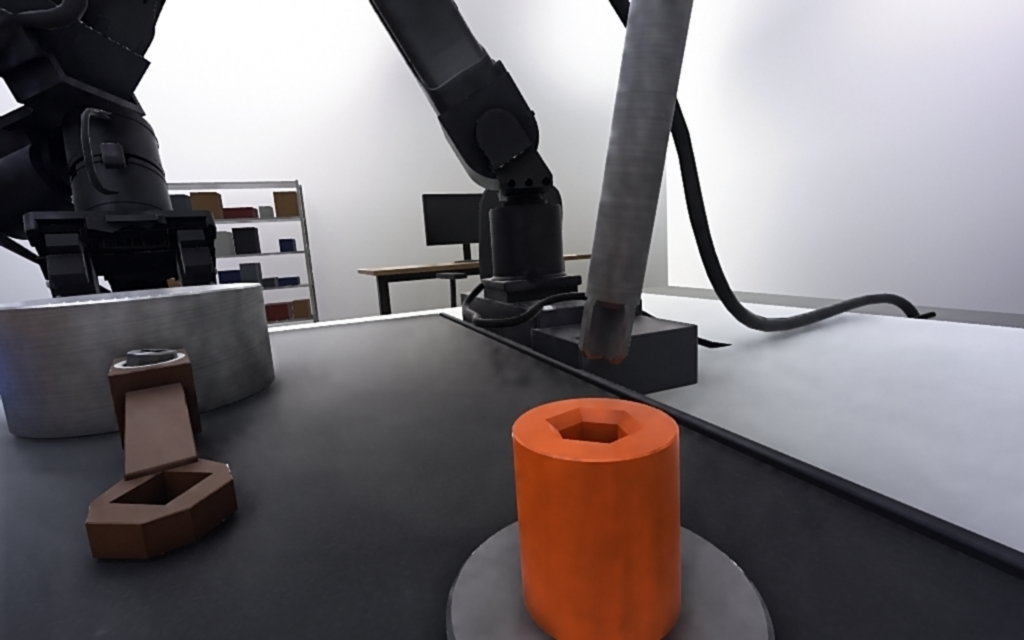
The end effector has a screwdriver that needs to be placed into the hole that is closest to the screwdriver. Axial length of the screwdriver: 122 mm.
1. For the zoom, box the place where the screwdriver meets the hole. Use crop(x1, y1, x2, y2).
crop(470, 200, 810, 540)
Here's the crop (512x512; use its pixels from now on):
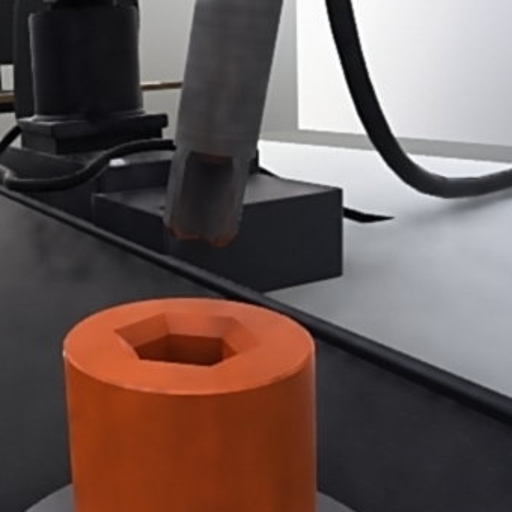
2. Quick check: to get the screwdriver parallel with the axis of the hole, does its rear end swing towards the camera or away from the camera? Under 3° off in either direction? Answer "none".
none
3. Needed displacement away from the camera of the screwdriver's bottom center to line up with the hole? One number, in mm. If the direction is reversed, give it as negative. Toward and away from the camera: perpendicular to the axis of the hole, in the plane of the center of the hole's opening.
-0.8
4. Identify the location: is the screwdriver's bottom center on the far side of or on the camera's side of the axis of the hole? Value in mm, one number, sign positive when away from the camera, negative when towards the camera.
0.8
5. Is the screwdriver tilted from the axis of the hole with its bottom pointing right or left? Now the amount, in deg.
left, 11°
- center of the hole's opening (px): (185, 336)
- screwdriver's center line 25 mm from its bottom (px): (237, 10)
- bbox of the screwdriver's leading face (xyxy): [161, 223, 235, 251]
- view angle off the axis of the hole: 69°
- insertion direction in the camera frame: [0.06, 0.99, 0.15]
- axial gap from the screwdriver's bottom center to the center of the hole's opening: 11.5 mm
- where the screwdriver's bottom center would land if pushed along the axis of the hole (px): (203, 333)
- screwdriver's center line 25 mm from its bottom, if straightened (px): (191, 9)
